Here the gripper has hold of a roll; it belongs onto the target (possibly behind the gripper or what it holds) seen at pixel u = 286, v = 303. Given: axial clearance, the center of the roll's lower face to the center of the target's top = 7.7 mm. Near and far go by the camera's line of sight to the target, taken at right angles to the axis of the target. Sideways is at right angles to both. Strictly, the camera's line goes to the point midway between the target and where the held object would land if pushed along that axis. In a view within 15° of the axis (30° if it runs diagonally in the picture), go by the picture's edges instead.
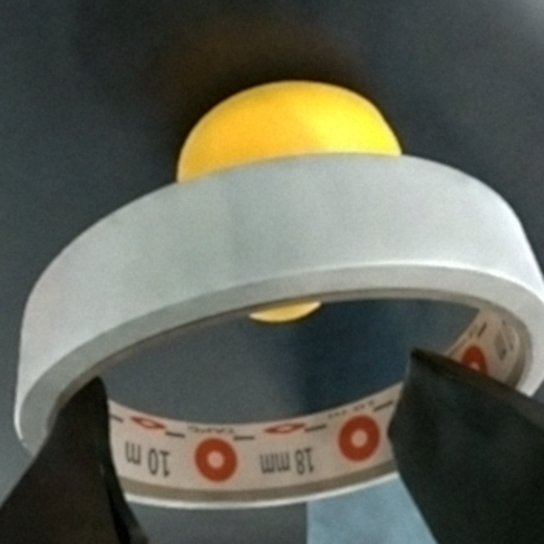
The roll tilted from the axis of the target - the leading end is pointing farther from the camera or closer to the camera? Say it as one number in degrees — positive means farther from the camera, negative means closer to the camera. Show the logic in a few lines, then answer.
Leading end at [280, 333]
10 mm back along its center line: [288, 385]
If it were straight, that would be at [290, 383]
The difference has a component of 1.7 px farther from the camera
At about 2.89 px/mm, that's 1.7 / 2.89 = 0.6 mm
Its tail end leans asin(0.6 / 10) = 3° that way, so its leading end points closer to the camera
Final answer: -3
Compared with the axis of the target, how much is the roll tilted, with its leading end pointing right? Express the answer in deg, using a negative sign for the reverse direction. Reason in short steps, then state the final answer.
Leading end at [280, 333]
10 mm back along its center line: [288, 385]
If it were straight, that would be at [290, 383]
The difference has a component of 2.7 px left
At about 5.99 px/mm, that's 2.7 / 5.99 = 0.5 mm
Its tail end leans asin(0.5 / 10) = 3° that way, so its leading end points right
Final answer: 3
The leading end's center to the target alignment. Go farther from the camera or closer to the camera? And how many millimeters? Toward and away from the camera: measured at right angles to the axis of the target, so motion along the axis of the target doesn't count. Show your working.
Leading end at [280, 333], target at [286, 303]
Gap along the axis ≈ 7.7 mm
Pushed straight on, it lands at [272, 298]
Its miss has a component of 7.9 px closer to the camera
Scale that way ≈ 3.21 px/mm
Offset = 7.9 / 3.21 = 2.5 mm
Final answer: Farther, 2.5 mm
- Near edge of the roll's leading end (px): [232, 157]
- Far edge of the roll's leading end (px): [301, 427]
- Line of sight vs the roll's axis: 60°
